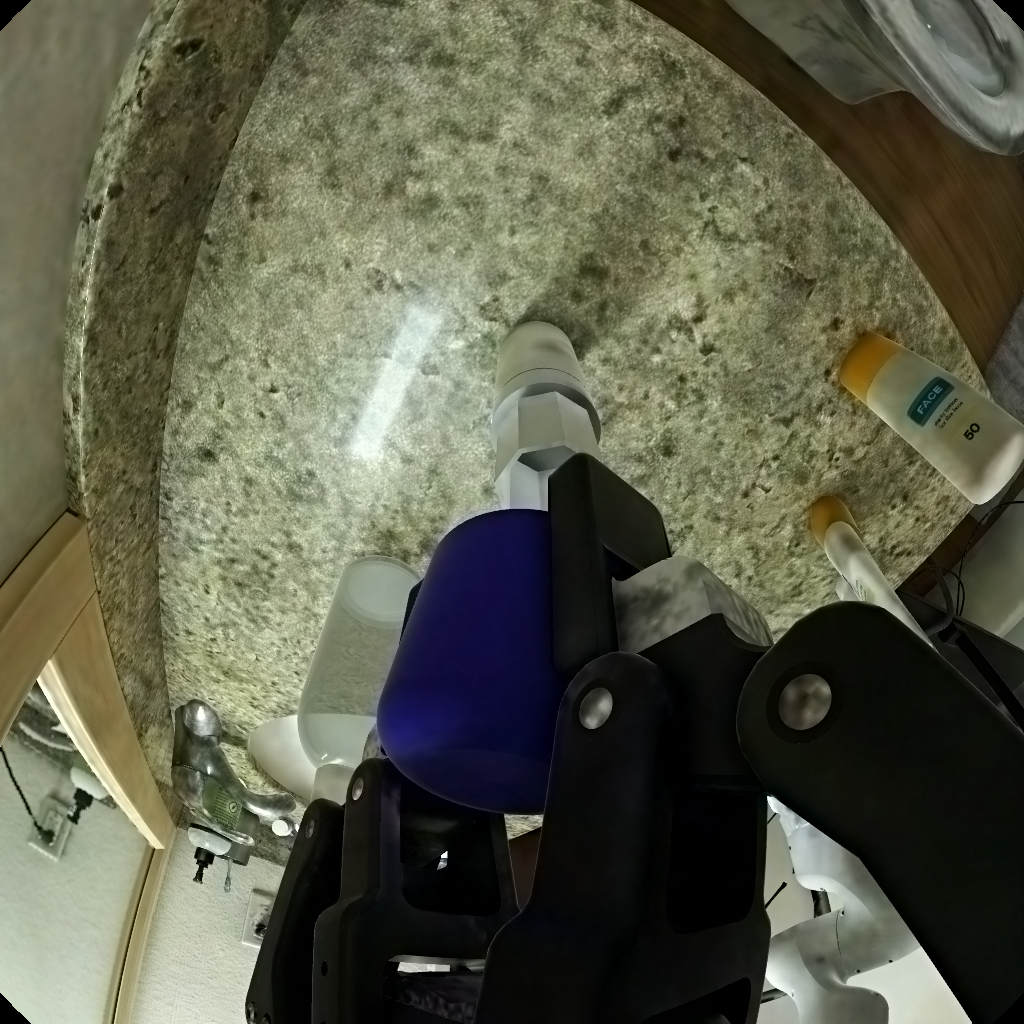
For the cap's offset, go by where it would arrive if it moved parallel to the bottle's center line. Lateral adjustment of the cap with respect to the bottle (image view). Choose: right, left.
Right
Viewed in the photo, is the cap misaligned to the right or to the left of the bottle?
Left
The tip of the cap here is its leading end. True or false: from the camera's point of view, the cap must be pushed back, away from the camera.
True
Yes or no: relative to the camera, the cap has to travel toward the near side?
No
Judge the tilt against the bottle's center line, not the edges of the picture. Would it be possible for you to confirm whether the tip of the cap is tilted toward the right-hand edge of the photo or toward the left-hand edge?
It is tilted toward the right-hand edge.
